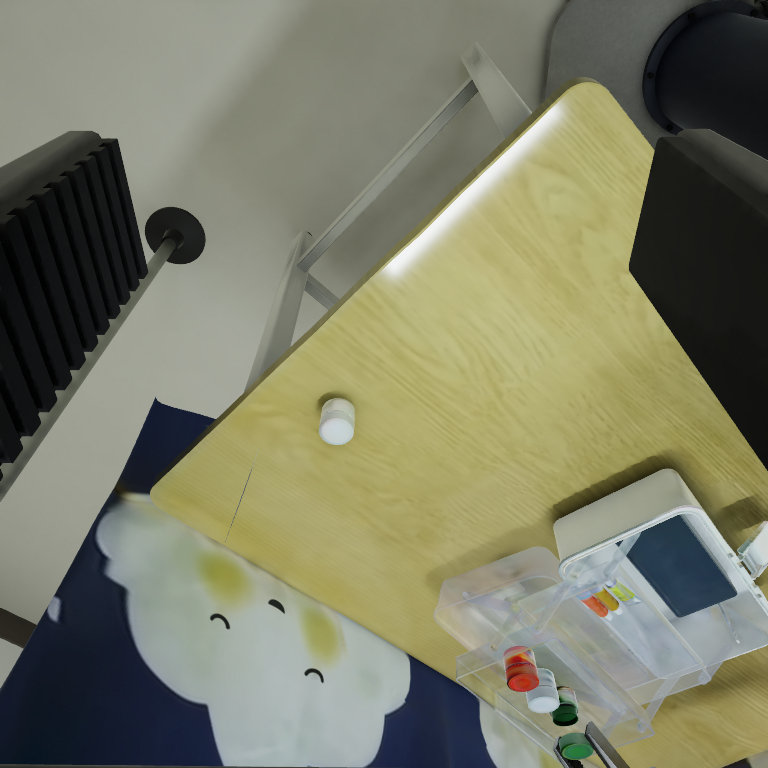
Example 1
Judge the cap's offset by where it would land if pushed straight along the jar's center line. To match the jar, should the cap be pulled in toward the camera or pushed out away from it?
Pushed out
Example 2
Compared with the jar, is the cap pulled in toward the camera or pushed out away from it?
Pulled in
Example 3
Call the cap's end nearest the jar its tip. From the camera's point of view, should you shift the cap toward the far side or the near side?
The far side
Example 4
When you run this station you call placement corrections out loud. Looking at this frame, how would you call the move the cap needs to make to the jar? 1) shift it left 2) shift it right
1
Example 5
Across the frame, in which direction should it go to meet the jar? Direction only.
left
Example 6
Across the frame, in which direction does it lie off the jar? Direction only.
right
